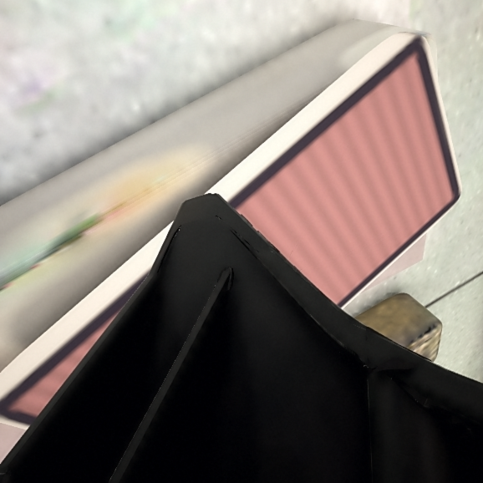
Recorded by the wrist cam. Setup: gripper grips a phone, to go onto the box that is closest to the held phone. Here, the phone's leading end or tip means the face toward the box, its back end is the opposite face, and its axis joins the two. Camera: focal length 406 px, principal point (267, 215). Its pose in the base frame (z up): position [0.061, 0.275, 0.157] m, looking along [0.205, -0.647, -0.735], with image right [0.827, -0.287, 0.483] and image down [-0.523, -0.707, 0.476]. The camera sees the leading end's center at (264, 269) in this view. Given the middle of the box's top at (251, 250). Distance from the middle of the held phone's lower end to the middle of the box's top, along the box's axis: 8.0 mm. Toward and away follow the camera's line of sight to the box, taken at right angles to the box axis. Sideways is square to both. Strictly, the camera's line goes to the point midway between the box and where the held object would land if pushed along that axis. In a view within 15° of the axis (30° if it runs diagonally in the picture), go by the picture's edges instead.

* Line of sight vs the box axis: 45°
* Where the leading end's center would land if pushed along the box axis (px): (254, 257)

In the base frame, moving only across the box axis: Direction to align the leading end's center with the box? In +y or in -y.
+y

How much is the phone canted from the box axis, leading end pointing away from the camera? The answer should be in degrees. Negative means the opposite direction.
1

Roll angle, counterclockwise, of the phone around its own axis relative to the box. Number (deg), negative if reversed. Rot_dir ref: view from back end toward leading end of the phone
12

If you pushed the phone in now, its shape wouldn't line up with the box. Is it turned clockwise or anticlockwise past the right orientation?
It's turned anticlockwise past it.

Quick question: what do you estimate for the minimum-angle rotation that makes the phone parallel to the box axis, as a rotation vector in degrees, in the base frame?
[1, 1, 0]

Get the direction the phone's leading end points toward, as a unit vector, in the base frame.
[0.01, -0.02, -1.00]

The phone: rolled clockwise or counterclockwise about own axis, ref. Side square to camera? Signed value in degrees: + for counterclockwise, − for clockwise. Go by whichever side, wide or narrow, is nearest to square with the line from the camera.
3

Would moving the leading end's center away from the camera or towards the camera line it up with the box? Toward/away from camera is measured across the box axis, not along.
Towards

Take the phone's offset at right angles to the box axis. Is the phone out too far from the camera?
Yes
